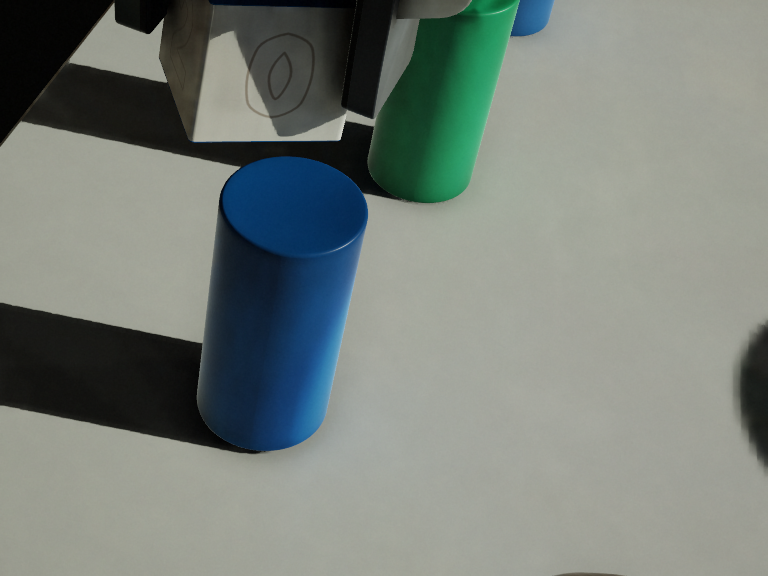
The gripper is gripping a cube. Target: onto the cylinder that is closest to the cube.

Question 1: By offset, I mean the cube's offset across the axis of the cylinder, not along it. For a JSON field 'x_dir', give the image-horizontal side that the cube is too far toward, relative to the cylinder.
left

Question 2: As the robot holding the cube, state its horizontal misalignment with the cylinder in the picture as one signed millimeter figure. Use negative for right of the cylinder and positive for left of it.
+12 mm

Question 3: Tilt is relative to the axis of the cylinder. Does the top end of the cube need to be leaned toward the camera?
Yes

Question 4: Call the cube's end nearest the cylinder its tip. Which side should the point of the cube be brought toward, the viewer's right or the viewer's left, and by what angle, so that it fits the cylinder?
The viewer's right, 3°

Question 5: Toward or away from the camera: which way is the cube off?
Away from the camera

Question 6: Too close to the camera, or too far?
Too far.
